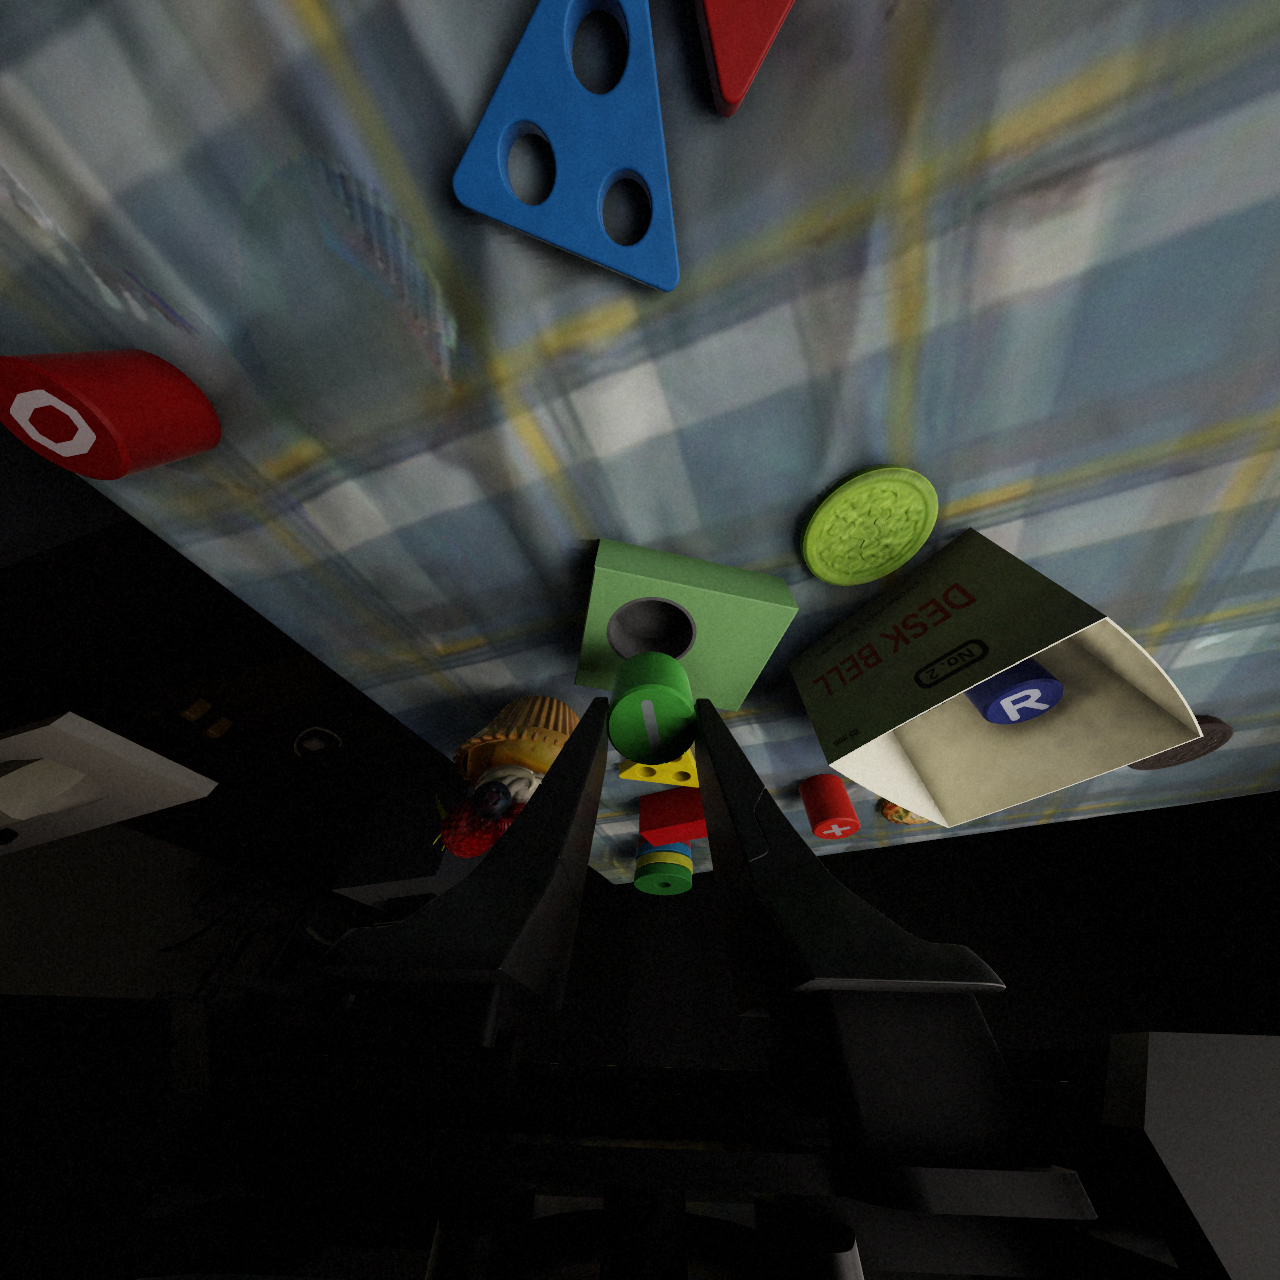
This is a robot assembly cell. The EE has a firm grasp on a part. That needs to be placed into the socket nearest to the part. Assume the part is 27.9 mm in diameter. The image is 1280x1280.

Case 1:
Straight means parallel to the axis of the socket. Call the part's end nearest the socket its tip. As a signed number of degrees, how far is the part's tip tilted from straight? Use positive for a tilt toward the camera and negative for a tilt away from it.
-22°
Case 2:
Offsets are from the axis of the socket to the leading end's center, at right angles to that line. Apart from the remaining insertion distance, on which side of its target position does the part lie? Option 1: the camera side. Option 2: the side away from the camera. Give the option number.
2
